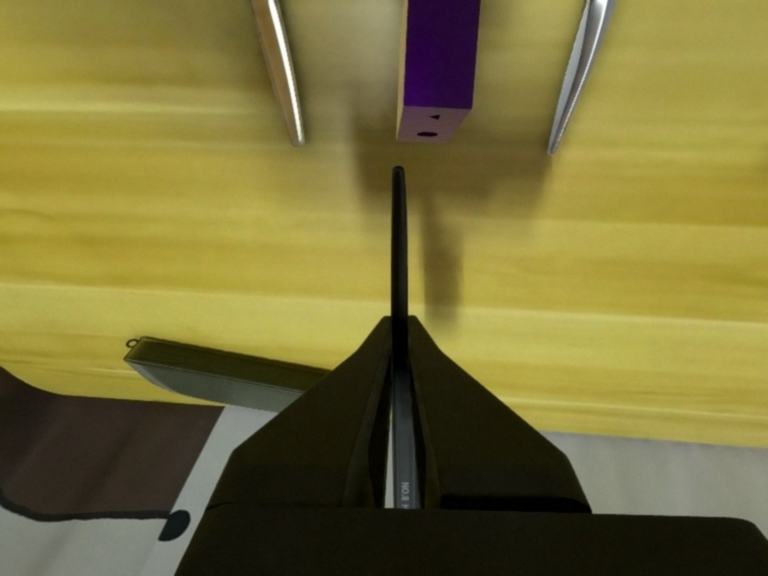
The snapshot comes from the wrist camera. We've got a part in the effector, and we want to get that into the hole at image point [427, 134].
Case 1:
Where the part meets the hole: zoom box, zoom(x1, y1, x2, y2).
zoom(310, 90, 480, 260)
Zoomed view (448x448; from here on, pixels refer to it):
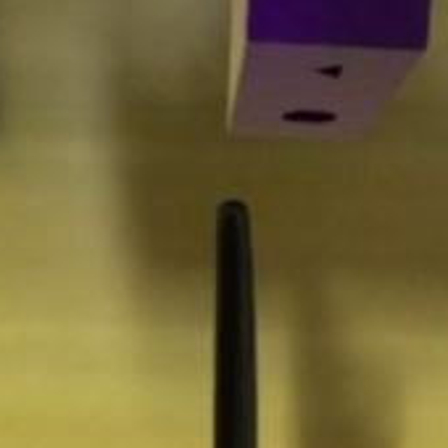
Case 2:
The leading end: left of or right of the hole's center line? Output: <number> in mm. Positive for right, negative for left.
-10
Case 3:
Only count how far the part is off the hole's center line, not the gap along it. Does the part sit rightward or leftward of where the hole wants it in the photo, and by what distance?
Leftward, 10 mm
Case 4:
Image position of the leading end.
(232, 200)
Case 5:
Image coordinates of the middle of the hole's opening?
(309, 116)
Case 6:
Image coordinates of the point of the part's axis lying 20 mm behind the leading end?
(234, 349)
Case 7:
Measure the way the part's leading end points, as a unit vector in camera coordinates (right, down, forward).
[-0.02, -0.99, -0.14]
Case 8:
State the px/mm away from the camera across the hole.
2.6
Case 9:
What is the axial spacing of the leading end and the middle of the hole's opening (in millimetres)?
11
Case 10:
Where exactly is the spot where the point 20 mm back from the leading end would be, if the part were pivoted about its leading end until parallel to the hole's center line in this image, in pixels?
(226, 349)
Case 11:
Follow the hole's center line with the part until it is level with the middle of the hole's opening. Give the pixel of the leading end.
(236, 114)
